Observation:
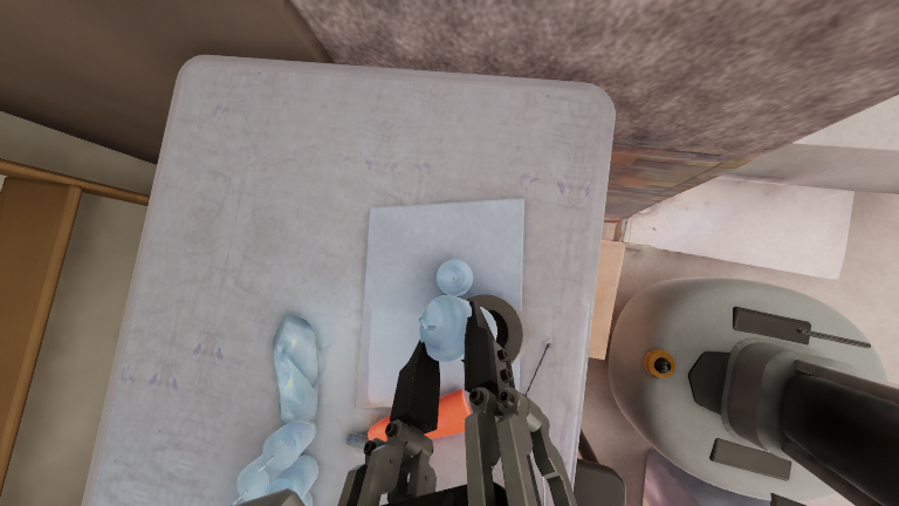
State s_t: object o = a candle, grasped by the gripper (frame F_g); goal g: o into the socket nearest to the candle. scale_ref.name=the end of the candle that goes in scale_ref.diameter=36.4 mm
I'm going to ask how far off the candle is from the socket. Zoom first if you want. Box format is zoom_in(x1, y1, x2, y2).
zoom_in(370, 260, 520, 410)
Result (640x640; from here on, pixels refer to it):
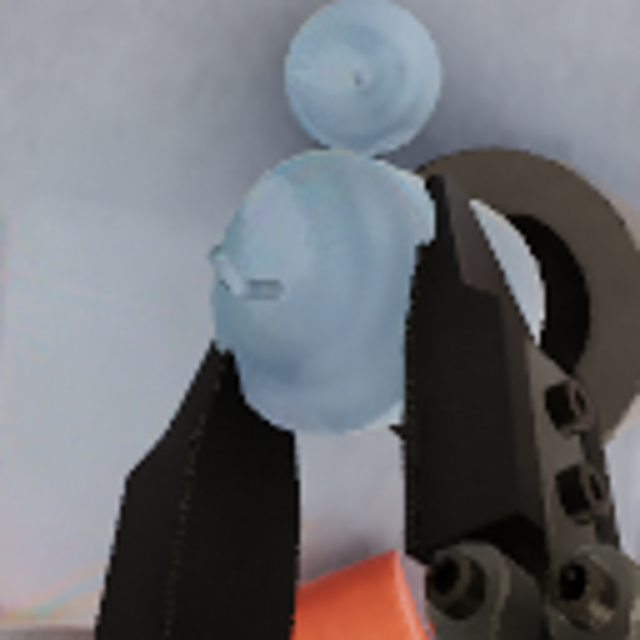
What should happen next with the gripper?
Swing the candle's back end 11 degrees to the right and 3 degrees toward the bottom of the picture, pivoting on its leading end. Shift the candle 2.7 mm to the left and 1.0 mm toward the bottom of the picture. Then guide it straight in.
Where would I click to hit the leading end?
x=453, y=302
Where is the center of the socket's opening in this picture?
x=489, y=307
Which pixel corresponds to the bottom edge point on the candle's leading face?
x=453, y=409
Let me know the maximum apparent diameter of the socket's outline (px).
212
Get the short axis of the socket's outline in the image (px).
195
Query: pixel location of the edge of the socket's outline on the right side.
x=591, y=307
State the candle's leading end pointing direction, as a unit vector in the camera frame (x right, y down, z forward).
[0.54, 0.29, 0.79]
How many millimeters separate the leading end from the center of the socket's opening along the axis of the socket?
Hard to tell from this far: roughly 24 to 47 mm. A closer look would help.
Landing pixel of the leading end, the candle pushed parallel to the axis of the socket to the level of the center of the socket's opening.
x=503, y=301
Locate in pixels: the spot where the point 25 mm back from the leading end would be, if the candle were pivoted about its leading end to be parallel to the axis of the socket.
x=403, y=302
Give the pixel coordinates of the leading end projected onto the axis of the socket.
x=438, y=308
